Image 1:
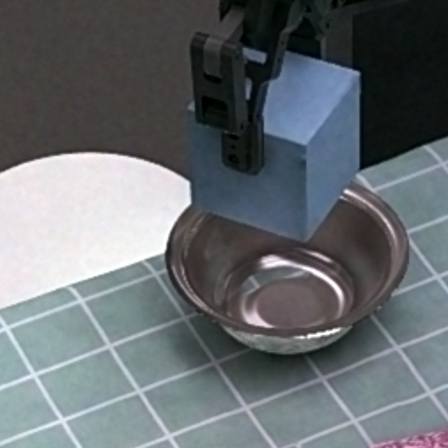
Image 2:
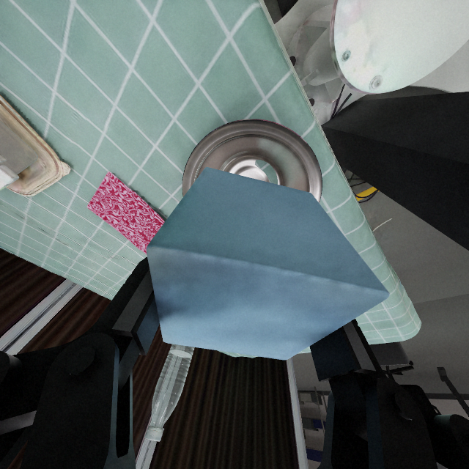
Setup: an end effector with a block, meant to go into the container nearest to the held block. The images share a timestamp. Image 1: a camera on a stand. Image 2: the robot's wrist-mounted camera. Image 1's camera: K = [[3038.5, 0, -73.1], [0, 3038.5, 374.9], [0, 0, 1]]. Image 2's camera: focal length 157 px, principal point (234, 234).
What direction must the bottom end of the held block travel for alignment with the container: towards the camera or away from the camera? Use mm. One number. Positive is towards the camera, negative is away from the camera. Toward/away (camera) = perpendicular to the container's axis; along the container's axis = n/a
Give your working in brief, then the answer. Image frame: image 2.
Image 2: leading end at (245, 226), container at (248, 203)
Image 1: leading end at (275, 188), container at (286, 251)
Let g be the gap along the axis, d the offset away from image 2's camera, and s the offset to the right in image 2
s ≈ -0.5 mm
In image 2 it looks 16.8 mm out along the axis: 0.46 g + 0.89 d = 16.8
In image 1 it looks 34.7 mm out along the axis: 0.71 g - 0.2 d + 0.67 s = 34.7
Solving: g = 47.7 mm, d = -5.8 mm
Answer: -5.8
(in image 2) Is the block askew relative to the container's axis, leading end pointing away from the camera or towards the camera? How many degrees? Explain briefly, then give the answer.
If it were straight, the block would be seen about 35° from end-on
It's seen about 35° from end-on
Its back end leans 35 - 35 = 0°
Answer: 0 degrees
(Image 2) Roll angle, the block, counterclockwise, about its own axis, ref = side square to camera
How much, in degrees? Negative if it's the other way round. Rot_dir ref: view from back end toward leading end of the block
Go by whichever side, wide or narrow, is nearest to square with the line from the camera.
-14
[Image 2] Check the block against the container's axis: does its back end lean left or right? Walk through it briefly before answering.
Leading end at (245, 226)
50 mm back along its center line: (244, 285)
If it were straight, that would be at (239, 285)
The difference has a component of 5.5 px right
At about 2.05 px/mm, that's 5.5 / 2.05 = 2.7 mm
Its back end leans asin(2.7 / 50) = 3° that way, so its leading end points left
Answer: Right
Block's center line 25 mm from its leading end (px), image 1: (275, 153)
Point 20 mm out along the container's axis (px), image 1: (286, 225)
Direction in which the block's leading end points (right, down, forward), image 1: [0.08, 0.72, 0.69]
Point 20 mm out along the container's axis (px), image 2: (247, 213)
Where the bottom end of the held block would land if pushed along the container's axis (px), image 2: (248, 197)
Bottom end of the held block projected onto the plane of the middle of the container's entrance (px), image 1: (276, 250)
